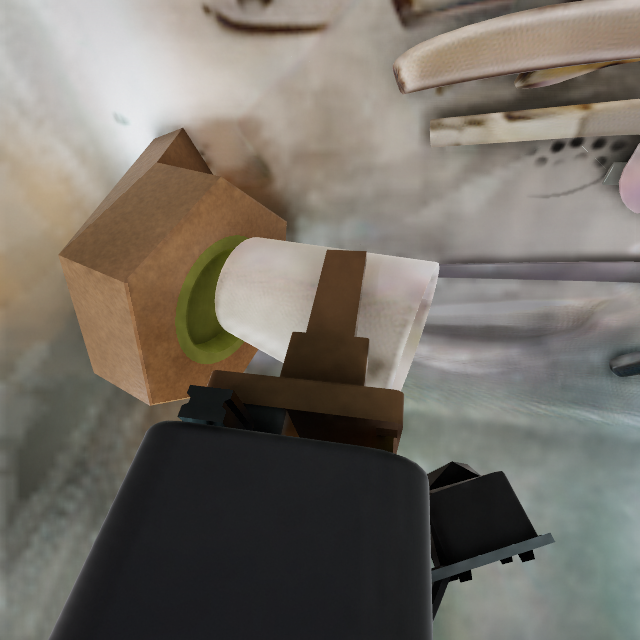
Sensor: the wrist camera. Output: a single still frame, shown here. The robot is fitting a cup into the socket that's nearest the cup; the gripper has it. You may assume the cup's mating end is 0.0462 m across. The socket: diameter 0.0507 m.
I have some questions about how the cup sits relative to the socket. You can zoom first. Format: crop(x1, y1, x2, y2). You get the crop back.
crop(80, 40, 460, 420)
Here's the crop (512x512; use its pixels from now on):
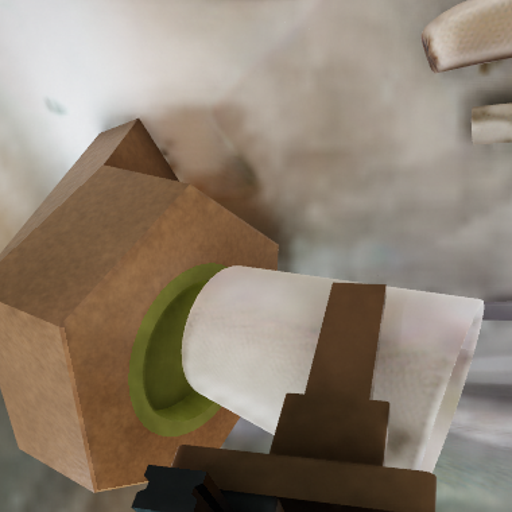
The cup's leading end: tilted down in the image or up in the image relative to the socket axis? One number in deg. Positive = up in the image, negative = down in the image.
-1
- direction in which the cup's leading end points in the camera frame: [-0.89, -0.31, 0.33]
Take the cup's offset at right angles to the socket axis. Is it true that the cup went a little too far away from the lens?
No
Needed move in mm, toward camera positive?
-3.6 mm
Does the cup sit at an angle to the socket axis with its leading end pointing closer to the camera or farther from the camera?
closer
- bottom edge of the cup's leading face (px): (202, 394)
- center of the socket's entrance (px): (199, 352)
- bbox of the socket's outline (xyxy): [142, 280, 244, 421]
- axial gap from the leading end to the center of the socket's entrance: 8.9 mm
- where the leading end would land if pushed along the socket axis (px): (203, 323)
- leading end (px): (224, 331)
